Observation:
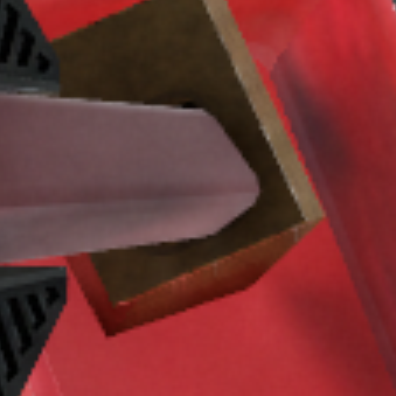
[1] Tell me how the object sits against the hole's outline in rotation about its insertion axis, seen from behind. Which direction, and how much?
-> Counterclockwise, 12 degrees

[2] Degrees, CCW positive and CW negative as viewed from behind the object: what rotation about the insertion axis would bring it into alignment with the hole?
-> -12°

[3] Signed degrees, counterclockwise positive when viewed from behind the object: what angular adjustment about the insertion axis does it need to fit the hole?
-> -12

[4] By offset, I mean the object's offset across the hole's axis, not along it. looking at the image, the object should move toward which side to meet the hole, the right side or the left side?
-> the left side

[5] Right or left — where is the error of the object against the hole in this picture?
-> Right

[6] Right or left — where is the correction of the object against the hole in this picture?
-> Left

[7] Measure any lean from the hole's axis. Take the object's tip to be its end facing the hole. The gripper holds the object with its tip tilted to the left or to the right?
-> The tip is tilted to the right.

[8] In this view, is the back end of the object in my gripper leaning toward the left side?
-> Yes

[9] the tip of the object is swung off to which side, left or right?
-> right
